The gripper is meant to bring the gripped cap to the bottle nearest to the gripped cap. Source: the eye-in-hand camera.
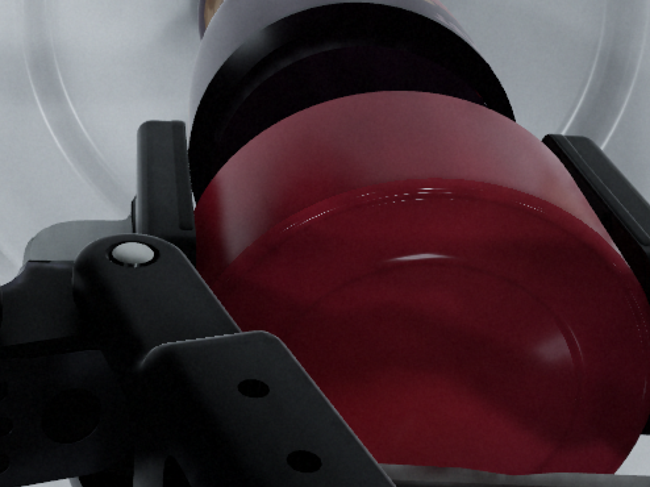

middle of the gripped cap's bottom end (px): (383, 273)
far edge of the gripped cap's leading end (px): (431, 430)
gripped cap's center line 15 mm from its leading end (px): (407, 352)
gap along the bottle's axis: 25.0 mm
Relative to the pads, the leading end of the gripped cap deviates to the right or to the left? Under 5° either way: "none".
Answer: none
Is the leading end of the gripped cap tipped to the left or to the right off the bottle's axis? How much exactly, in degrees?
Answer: 0.0°
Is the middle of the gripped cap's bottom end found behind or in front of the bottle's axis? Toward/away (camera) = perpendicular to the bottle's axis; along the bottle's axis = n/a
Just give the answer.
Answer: behind
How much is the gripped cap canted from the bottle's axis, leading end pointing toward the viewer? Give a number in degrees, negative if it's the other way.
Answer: +8.8
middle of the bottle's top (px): (360, 189)
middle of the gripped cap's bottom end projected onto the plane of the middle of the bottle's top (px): (360, 195)
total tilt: 8.8°
